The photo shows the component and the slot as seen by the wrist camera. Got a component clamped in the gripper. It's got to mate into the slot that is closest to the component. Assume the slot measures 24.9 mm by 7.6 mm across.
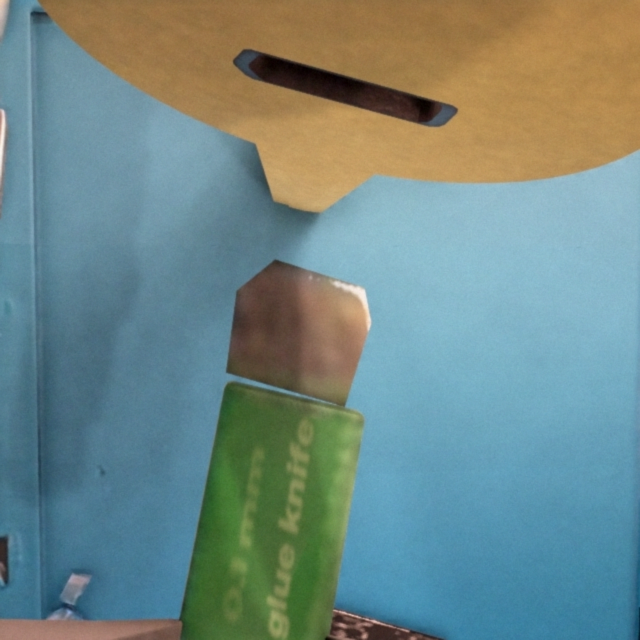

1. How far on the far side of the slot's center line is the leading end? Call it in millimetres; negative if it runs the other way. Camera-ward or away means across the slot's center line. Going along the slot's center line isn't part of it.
9.1
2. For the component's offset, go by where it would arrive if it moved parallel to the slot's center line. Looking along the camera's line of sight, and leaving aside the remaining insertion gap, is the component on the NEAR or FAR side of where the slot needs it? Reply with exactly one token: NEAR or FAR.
FAR
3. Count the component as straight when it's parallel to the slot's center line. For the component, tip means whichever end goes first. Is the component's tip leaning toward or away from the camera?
It's leaning away from the camera.
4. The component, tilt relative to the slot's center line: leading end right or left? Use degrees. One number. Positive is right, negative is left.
-2
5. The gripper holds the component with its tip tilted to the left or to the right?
The tip is tilted to the left.
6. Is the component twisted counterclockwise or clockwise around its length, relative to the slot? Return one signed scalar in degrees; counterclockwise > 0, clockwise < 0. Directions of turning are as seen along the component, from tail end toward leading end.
-1
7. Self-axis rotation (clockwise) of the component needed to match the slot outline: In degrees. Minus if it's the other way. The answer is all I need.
-1
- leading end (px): (316,267)
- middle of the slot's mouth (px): (344,90)
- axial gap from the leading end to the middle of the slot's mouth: 22.2 mm
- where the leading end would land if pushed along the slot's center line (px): (350,117)
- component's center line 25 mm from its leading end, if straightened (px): (279,433)
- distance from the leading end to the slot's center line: 9.2 mm
